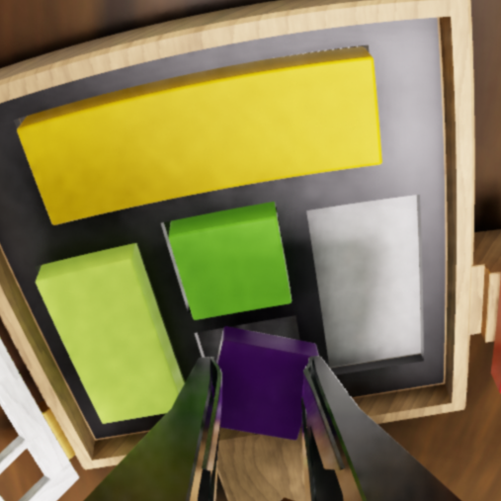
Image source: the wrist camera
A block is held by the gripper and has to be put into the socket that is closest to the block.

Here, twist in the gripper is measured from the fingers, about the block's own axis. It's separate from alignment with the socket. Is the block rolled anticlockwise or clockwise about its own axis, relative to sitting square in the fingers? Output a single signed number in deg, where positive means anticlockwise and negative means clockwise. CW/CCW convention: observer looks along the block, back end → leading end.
-10.4

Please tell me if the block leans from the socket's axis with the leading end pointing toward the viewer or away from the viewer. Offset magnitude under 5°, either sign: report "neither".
away

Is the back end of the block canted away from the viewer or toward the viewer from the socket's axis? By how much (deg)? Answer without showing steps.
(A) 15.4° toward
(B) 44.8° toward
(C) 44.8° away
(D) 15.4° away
A

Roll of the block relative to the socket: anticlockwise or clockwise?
clockwise

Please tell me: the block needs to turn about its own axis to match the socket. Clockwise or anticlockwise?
anticlockwise
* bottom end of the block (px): [260, 375]
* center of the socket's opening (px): [254, 362]
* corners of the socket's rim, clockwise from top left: [193, 332], [296, 315], [309, 389], [216, 404]
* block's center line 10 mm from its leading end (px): [261, 391]
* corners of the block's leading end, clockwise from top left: [224, 324], [316, 342], [294, 422], [207, 406]
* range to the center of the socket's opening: 19.6 cm
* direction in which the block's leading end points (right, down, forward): [-0.04, -0.51, 0.86]
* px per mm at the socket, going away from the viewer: 2.5
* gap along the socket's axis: 5.8 mm
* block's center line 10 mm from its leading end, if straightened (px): [262, 399]
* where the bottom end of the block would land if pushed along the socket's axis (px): [259, 362]
